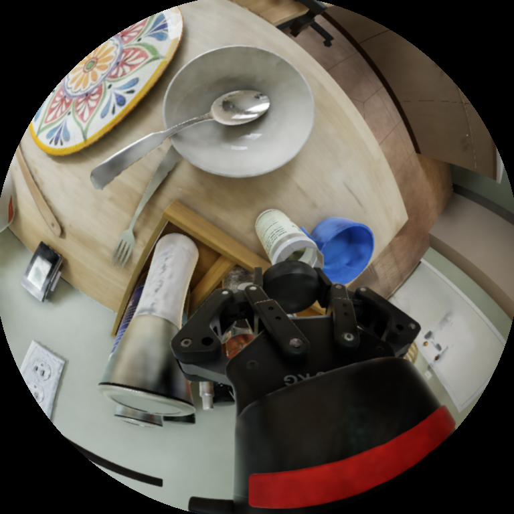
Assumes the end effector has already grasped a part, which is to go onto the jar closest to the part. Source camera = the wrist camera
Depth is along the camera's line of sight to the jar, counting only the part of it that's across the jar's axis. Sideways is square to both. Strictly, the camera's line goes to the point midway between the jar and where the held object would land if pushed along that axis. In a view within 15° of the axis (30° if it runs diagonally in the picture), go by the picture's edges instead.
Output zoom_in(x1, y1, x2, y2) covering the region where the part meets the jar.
zoom_in(200, 200, 350, 350)
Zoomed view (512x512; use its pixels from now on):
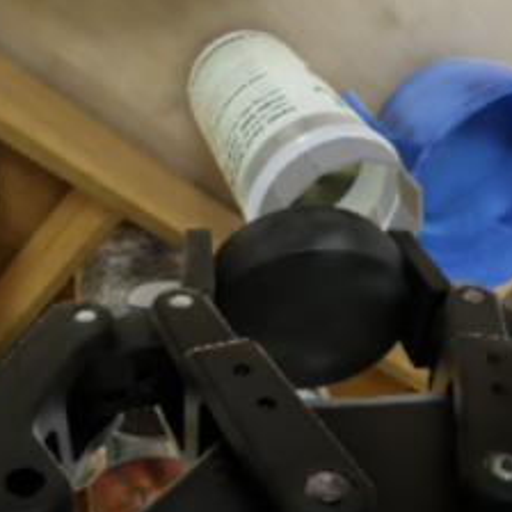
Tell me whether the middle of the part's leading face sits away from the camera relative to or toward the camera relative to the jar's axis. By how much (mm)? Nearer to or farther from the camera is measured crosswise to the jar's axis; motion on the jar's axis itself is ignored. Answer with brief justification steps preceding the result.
Leading end at (302, 284), jar at (350, 232)
Gap along the axis ≈ 5.4 mm
Pushed straight on, it lands at (295, 271)
Its miss has a component of 3.6 px away from the camera
Scale that way ≈ 2.74 px/mm
Offset = 3.6 / 2.74 = 1.3 mm
Answer: Away, 1.3 mm
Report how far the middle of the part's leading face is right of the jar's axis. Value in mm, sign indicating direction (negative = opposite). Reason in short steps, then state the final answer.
Leading end at (302, 284), jar at (350, 232)
Gap along the axis ≈ 5.4 mm
Pushed straight on, it lands at (295, 271)
Its miss has a component of 67.2 px left
Scale that way ≈ 3.79 px/mm
Offset = 67.2 / 3.79 = 17.7 mm
Answer: -17.7
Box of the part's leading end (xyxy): [203, 204, 397, 349]
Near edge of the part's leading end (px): (256, 216)
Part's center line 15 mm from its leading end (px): (310, 327)
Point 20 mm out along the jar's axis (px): (382, 279)
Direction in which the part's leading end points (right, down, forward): [-0.01, -0.58, 0.82]
